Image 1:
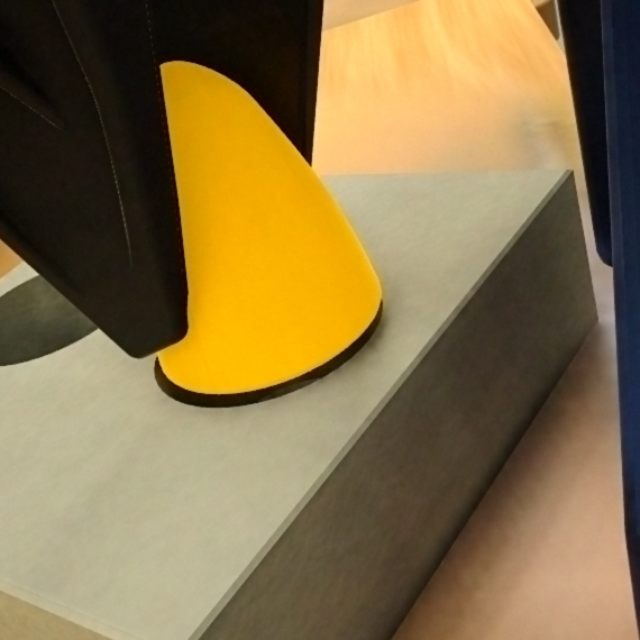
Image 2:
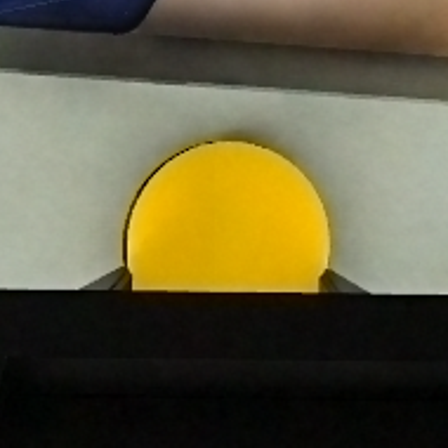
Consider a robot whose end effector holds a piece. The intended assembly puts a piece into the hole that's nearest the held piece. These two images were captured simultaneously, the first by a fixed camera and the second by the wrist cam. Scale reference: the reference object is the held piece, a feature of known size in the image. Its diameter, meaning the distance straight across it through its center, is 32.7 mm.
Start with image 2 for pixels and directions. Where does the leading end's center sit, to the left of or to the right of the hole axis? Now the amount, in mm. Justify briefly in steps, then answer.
Leading end at (228, 240), hole at (226, 245)
Gap along the axis ≈ 1.5 mm
Pushed straight in, it lands at (229, 235)
Its miss has a component of 2.1 px right
Scale that way ≈ 6.08 px/mm
Offset = 2.1 / 6.08 = 0.3 mm
So: Right, 0.3 mm

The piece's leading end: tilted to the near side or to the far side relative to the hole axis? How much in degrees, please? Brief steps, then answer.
If it were straight, the piece would be seen about 25° from end-on
It's seen about 26° from end-on
Its tail end leans 26 - 25 = 1° to the far side, so its leading end points to the near side
So: Near side, 1°

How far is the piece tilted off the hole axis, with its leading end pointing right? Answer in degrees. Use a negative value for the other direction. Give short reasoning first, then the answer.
Leading end at (228, 240)
10 mm back along its center line: (227, 272)
If it were straight, that would be at (227, 271)
The difference has a component of 0.3 px left
At about 6.56 px/mm, that's 0.3 / 6.56 = 0.0 mm
Its tail end leans asin(0.0 / 10) = 0° that way
So: 0

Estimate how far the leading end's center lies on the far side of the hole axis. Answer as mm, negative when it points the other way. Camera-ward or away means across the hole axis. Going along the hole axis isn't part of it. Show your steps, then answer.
Image 2: leading end at (228, 240), hole at (226, 245)
Image 1: leading end at (270, 325), hole at (265, 332)
Let g be the gap along the axis, d the offset away from image 2's camera, and s the offset to the right in image 2
s ≈ 0.3 mm
In image 2 it looks -0.8 mm out along the axis: 0.43 g + 0.9 d = -0.8
In image 1 it looks 0.6 mm out along the axis: 0.87 g + 0.34 d - 0.35 s = 0.6
Solving: g = 1.4 mm, d = -1.6 mm
So: -1.6
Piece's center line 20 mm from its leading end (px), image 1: (220, 200)
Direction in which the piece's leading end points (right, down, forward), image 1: [0.34, 0.81, 0.48]
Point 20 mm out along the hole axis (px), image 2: (223, 312)
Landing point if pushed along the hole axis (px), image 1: (273, 334)

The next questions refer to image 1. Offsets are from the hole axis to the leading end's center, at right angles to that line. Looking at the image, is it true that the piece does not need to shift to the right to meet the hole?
Yes

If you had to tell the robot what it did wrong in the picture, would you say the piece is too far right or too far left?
I'd say it's too far right.
